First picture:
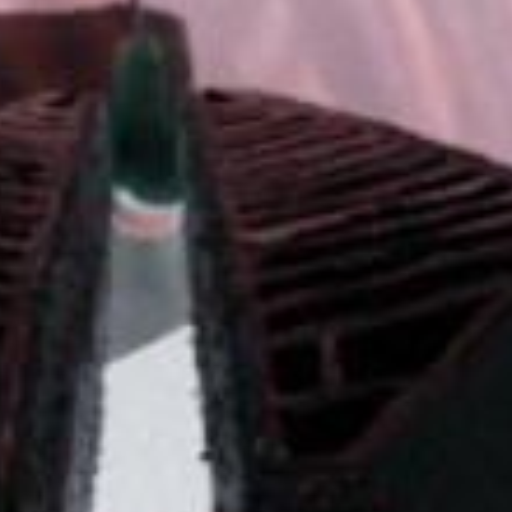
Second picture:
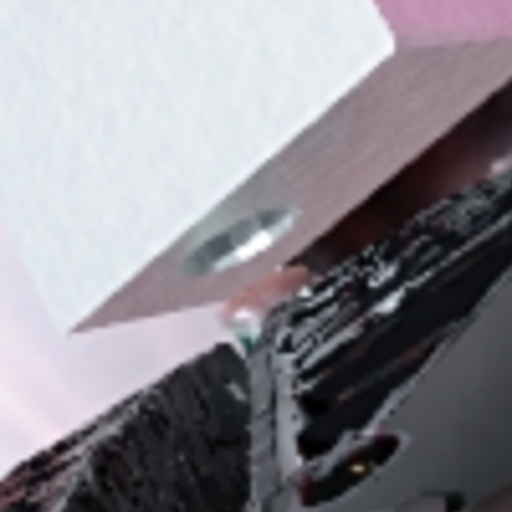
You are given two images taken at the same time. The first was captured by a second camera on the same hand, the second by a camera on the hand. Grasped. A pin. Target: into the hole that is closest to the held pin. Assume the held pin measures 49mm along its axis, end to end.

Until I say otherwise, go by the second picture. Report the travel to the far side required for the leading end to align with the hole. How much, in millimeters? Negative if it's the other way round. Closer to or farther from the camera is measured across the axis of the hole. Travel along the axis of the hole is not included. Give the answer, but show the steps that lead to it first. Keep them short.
The second picture: leading end at [260, 292], hole at [239, 242]
The first picture: leading end at [148, 205], hole at [140, 253]
Let g be the gap along the axis, d the offset away from the second picture's camera, and s the offset to the right in the second picture
s ≈ -0.3 mm
In the second picture it looks 3.5 mm out along the axis: 0.97 g + 0.26 d = 3.5
In the first picture it looks 4.0 mm out along the axis: 0.58 g + 0.8 d + 0.15 s = 4.0
Solving: g = 2.8 mm, d = 3.0 mm
So: -3.0
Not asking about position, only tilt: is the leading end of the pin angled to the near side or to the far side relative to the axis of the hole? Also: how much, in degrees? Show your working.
Leading end at [260, 292]
10 mm back along its center line: [335, 424]
If it were straight, that would be at [331, 425]
The difference has a component of 0.9 px to the far side
At about 2.92 px/mm, that's 0.9 / 2.92 = 0.3 mm
Its back end leans asin(0.3 / 10) = 2° that way, so its leading end points to the near side
So: Near side, 2°
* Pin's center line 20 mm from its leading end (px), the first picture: [137, 45]
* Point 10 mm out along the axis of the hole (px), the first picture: [137, 181]
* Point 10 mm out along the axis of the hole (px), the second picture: [311, 375]
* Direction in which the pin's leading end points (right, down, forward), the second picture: [-0.48, -0.82, 0.30]
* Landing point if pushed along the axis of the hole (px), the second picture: [240, 254]
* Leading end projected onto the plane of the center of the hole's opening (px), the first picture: [149, 225]
